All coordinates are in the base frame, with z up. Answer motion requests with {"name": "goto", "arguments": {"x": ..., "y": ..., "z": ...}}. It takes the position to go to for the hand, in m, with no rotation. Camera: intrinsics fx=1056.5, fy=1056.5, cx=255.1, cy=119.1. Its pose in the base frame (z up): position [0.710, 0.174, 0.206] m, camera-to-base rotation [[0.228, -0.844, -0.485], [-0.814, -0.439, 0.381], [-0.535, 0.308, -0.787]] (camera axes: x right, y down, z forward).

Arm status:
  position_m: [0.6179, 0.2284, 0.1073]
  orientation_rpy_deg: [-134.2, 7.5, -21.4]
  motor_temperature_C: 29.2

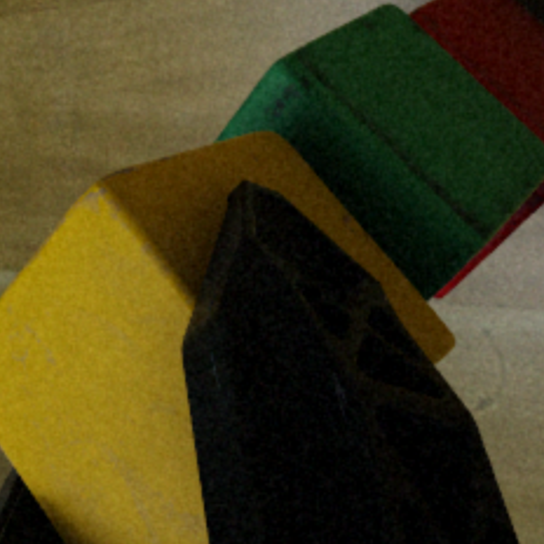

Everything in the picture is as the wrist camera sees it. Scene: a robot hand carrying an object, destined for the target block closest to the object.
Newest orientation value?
[-134.2, 7.5, -21.4]
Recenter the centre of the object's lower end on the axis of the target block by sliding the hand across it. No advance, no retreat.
{"name": "goto", "arguments": {"x": 0.6255, "y": 0.2323, "z": 0.1073}}
